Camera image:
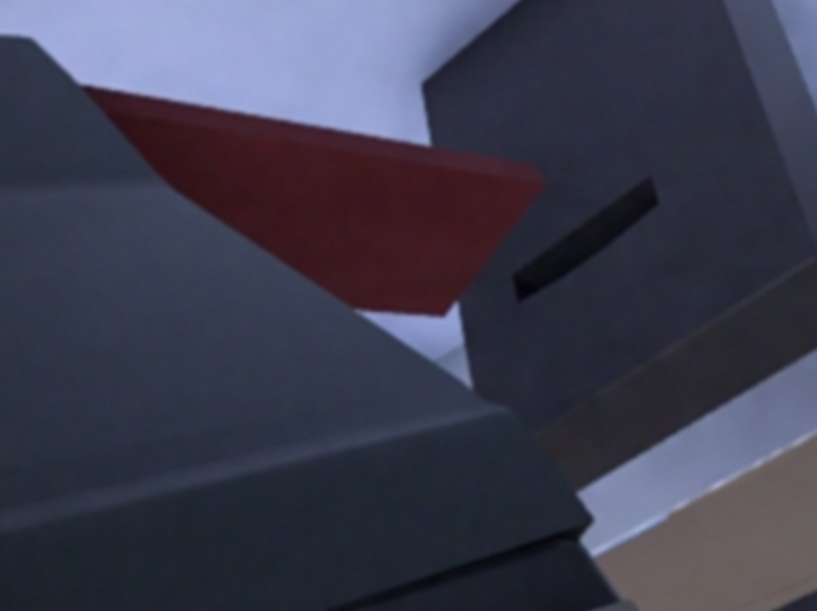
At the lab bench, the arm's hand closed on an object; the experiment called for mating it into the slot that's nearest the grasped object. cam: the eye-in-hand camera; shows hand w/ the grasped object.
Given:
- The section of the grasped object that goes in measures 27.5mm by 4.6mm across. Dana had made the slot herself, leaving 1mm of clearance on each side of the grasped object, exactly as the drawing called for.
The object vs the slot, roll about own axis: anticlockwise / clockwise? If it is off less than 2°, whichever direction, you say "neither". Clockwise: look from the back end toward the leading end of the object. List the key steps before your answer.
Across its leading end, its midline runs from (439, 307) to (540, 174)
Matched to the slot, that would run from (434, 294) to (547, 187)
So it's rolled about 10° anticlockwise
Answer: anticlockwise
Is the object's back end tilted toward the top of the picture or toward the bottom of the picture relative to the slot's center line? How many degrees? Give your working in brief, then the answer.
Leading end at (488, 243)
30 mm back along its center line: (313, 223)
If it were straight, that would be at (325, 162)
The difference has a component of 59.1 px toward the bottom of the picture
At about 7.75 px/mm, that's 59.1 / 7.75 = 7.6 mm
Its back end leans asin(7.6 / 30) = 15° that way, so its leading end points toward the top of the picture
Answer: down, 15°
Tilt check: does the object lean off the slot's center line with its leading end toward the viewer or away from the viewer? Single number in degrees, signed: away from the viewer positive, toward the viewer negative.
5
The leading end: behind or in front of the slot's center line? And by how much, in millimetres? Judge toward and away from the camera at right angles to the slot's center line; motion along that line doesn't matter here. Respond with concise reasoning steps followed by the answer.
Leading end at (488, 243), slot at (583, 243)
Gap along the axis ≈ 21.7 mm
Pushed straight in, it lands at (590, 293)
Its miss has a component of 29.3 px toward the viewer
Scale that way ≈ 4.47 px/mm
Offset = 29.3 / 4.47 = 6.6 mm
Answer: in front, 6.6 mm
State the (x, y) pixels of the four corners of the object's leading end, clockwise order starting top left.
(534, 164), (547, 184), (445, 318), (434, 297)
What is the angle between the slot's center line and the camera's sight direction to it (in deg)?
48°
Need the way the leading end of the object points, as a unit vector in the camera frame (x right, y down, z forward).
[0.77, 0.12, 0.62]
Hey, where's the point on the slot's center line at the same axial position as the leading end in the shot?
(483, 190)
